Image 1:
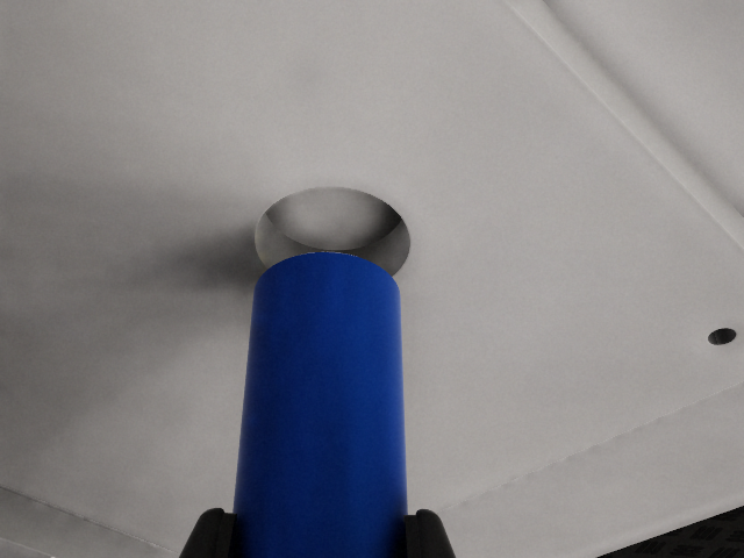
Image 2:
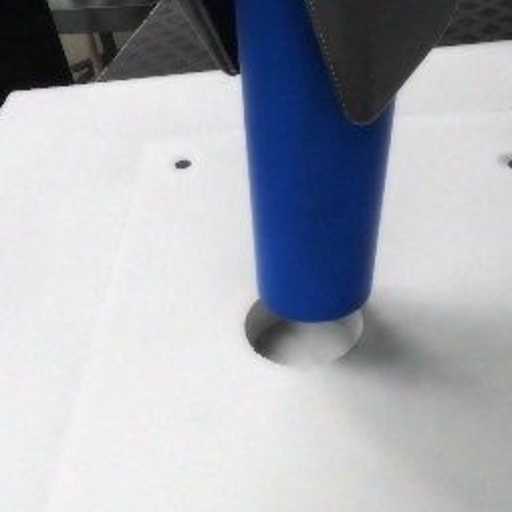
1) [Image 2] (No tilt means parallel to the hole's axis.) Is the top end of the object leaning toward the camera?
No
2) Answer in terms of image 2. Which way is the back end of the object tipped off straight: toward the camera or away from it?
The back end is tipped away from the camera.
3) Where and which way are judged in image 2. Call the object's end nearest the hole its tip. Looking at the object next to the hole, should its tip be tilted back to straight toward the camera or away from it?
Its tip should be tilted back away from the camera.
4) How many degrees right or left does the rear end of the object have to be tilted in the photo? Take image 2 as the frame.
2° left.
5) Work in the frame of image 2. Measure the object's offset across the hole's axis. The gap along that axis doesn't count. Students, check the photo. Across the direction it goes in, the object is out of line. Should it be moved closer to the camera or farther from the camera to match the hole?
Closer
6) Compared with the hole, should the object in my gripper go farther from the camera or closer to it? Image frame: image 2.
It should go closer to the camera.
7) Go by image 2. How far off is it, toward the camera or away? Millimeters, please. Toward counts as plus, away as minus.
-1 mm
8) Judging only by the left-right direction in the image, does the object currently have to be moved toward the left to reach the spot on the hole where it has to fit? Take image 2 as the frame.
Yes
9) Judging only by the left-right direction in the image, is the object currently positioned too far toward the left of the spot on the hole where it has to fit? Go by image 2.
No
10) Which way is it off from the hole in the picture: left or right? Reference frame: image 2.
Right
